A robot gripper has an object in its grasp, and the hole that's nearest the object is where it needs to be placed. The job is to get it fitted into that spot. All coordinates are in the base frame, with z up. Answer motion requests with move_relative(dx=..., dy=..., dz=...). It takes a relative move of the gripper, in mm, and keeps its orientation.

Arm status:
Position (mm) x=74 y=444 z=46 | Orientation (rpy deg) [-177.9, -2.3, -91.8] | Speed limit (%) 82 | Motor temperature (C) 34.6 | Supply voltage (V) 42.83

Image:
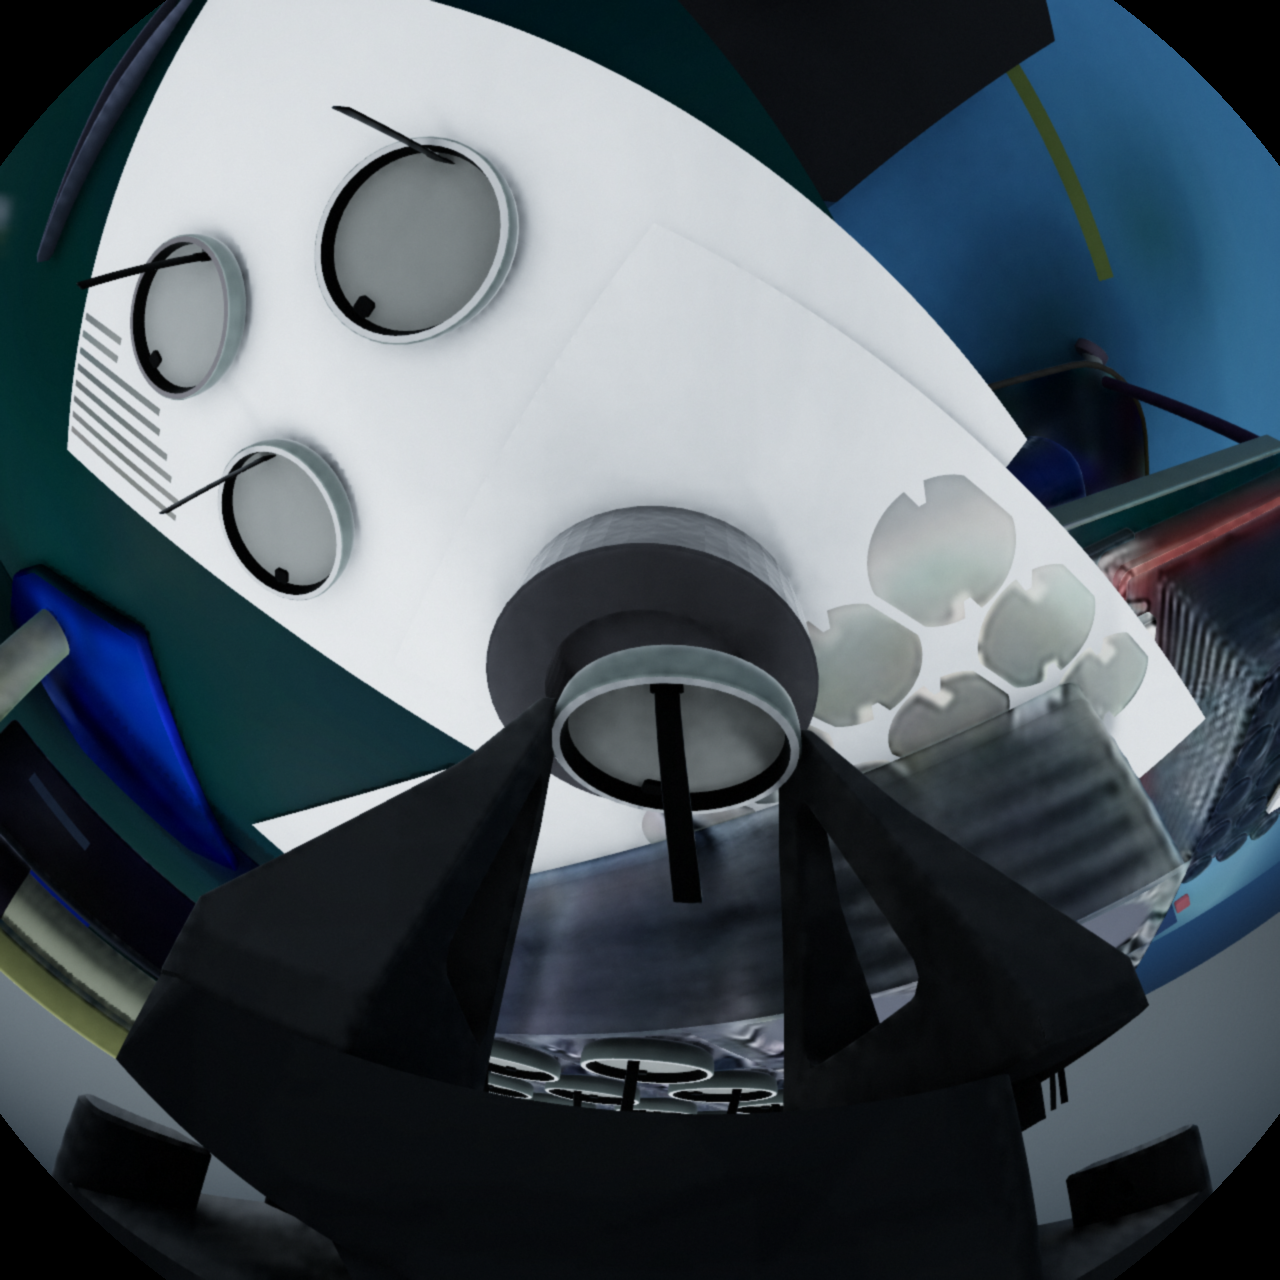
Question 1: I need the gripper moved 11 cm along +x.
move_relative(dx=110, dy=0, dz=0)
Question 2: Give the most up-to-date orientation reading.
[-177.9, -2.3, -91.8]
